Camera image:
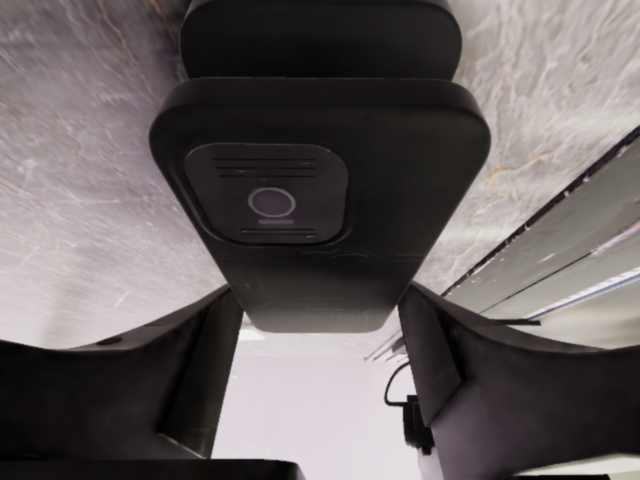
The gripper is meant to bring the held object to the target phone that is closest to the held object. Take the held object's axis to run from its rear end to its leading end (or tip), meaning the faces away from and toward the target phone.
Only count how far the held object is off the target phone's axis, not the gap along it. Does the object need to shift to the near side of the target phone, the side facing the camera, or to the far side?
near

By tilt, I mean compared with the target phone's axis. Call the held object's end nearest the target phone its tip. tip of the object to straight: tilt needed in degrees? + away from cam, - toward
-3°
